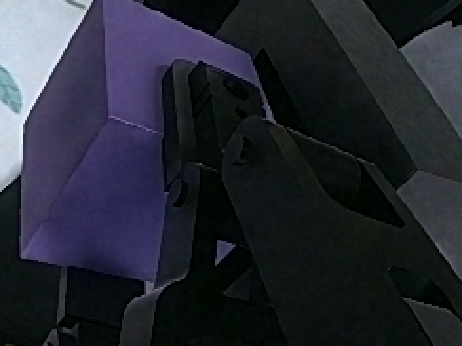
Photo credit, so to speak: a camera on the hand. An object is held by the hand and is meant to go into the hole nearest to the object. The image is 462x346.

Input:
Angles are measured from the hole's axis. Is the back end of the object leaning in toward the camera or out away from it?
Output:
away
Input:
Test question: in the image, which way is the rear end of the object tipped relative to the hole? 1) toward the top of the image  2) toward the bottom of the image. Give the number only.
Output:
1
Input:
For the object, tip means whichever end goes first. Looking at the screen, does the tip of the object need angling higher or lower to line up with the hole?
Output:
Higher
